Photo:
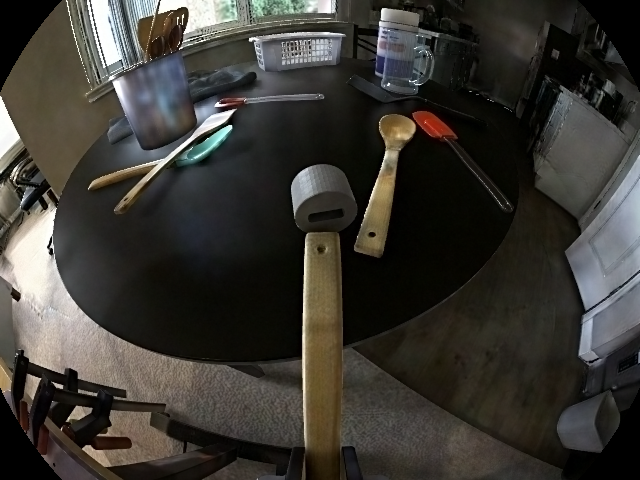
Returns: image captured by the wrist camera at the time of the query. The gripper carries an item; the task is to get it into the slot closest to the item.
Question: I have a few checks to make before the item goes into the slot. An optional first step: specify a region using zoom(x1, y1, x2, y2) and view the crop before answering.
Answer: zoom(230, 180, 420, 370)
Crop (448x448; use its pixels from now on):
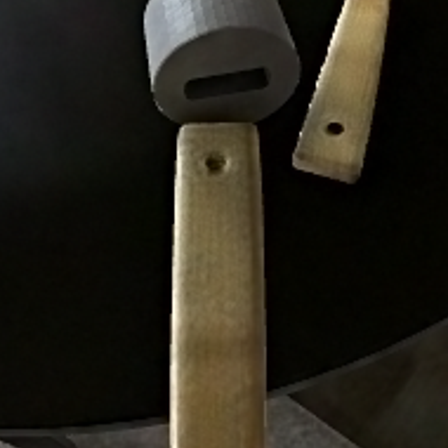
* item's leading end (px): [218, 127]
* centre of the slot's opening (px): [228, 84]
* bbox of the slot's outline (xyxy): [182, 65, 271, 101]
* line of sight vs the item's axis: 51°
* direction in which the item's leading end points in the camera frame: [0.01, -0.80, 0.61]
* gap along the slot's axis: 6.6 mm
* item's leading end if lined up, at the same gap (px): [231, 99]
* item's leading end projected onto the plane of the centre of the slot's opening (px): [214, 112]
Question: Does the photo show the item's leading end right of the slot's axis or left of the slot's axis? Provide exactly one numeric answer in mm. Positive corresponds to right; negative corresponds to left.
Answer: -6.2
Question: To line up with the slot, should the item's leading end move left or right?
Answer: right
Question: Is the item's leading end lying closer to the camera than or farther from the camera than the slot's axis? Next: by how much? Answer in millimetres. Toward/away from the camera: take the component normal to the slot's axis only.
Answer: farther, 12.1 mm
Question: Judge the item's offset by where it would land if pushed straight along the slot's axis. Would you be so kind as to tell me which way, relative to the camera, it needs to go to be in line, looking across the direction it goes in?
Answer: Toward the camera
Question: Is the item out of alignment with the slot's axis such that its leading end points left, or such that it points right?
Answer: right
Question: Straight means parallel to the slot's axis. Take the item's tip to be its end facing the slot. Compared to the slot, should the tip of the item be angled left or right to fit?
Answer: Left.
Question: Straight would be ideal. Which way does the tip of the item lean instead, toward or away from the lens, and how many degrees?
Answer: Away from the lens, 2°
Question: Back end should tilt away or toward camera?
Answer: away
